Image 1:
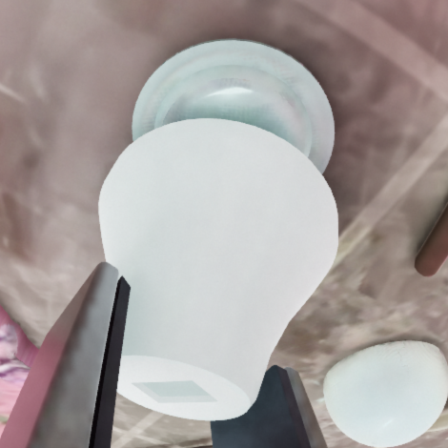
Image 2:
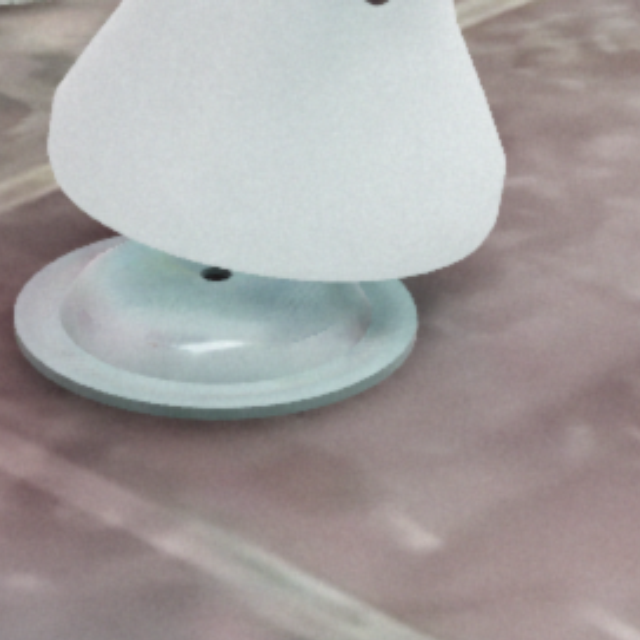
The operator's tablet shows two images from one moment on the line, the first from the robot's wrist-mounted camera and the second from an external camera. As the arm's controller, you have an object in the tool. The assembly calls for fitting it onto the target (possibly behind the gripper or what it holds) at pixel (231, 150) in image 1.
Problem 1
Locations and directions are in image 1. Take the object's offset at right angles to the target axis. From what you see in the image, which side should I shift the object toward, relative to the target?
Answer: The right
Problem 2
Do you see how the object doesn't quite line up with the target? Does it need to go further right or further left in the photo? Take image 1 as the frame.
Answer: It needs to go further right.
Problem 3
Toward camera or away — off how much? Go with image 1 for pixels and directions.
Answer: 16.4 mm away from the camera.
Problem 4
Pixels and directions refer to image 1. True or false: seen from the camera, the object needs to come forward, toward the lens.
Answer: True
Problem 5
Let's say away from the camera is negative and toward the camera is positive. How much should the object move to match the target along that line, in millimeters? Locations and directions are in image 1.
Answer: +16.4 mm
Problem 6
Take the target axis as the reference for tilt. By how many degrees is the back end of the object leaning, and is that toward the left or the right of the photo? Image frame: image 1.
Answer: 6°, toward the left.
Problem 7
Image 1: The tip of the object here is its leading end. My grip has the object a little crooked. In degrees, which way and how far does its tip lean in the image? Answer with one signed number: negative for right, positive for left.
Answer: -6°
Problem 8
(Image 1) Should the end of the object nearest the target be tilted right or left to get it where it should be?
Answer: left
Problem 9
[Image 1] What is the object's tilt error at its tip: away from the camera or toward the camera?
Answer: The tip is off by 5° toward the camera.
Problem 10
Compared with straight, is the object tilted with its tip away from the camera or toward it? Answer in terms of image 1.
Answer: It's tilted with its tip toward the camera.
